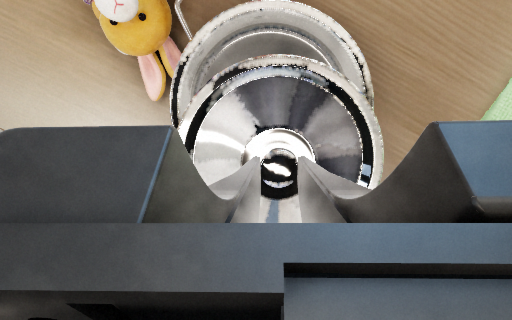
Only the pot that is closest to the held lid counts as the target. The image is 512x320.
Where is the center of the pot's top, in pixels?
(271, 108)
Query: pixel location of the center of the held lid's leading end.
(277, 162)
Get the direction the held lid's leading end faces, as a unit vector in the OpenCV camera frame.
[0.01, -0.24, 0.97]
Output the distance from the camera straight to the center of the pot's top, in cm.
16.4 cm
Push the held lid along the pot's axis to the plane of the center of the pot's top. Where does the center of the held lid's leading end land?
(276, 159)
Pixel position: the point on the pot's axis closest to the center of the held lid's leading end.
(272, 108)
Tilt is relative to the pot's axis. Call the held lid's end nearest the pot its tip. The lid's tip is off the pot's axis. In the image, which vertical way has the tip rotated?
Up
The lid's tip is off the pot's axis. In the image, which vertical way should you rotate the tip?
Down
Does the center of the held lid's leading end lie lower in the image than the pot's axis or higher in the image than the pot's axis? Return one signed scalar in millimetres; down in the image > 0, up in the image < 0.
25.3
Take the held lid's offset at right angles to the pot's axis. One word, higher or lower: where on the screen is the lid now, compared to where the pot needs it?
lower
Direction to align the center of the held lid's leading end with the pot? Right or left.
Left
